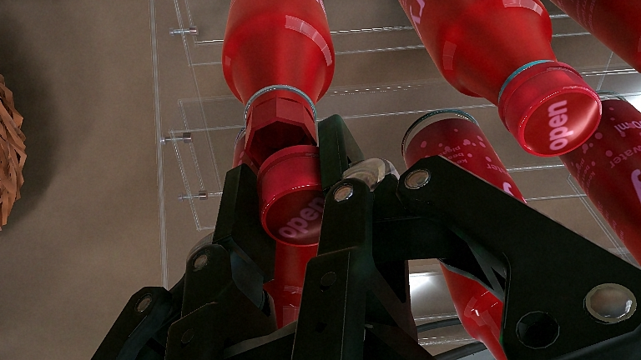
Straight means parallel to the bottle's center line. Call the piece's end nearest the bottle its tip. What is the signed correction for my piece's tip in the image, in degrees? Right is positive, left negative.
2°
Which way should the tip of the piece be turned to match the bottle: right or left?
Right
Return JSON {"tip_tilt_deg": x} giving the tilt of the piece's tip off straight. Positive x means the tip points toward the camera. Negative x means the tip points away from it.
{"tip_tilt_deg": 4}
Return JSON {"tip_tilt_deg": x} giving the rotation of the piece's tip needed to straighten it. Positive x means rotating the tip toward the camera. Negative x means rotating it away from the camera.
{"tip_tilt_deg": -4}
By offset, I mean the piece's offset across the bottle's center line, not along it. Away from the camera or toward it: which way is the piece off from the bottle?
away
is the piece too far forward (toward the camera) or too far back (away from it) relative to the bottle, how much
too far back, 6.9 mm
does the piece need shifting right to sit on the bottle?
no
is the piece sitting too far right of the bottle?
yes
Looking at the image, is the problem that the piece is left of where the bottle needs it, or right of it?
It's right of it.
